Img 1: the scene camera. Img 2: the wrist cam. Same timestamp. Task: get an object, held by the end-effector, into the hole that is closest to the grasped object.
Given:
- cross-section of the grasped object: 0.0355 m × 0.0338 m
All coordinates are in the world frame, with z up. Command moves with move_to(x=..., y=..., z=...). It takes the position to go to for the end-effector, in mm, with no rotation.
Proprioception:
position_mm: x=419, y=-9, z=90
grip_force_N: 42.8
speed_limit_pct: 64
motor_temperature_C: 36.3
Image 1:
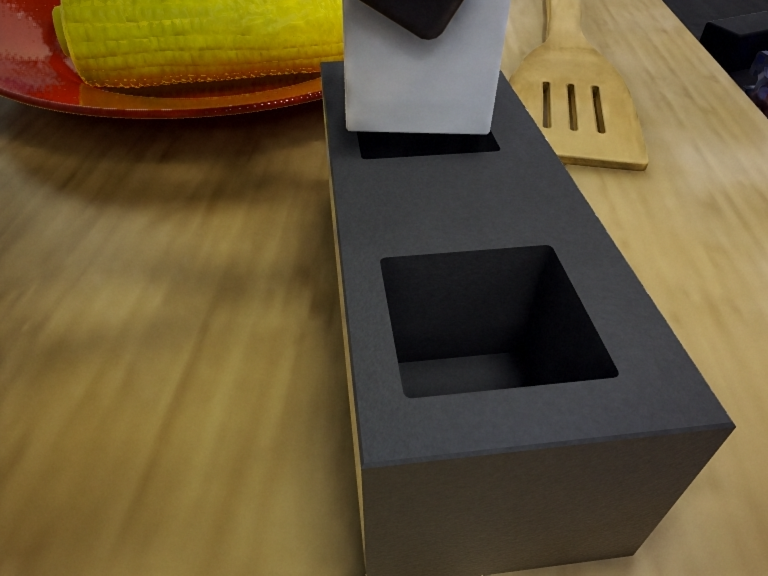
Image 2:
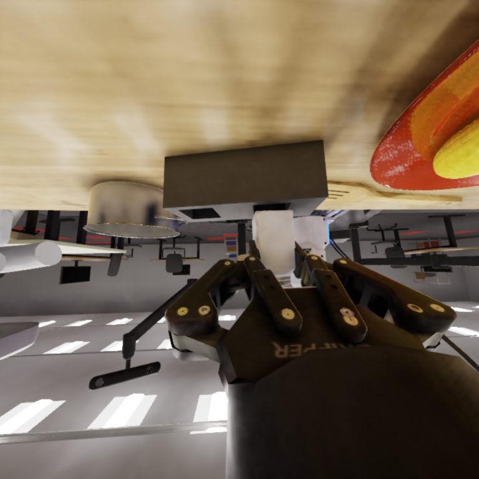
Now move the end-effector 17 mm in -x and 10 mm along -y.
move_to(x=402, y=-19, z=90)

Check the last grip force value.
42.8 N
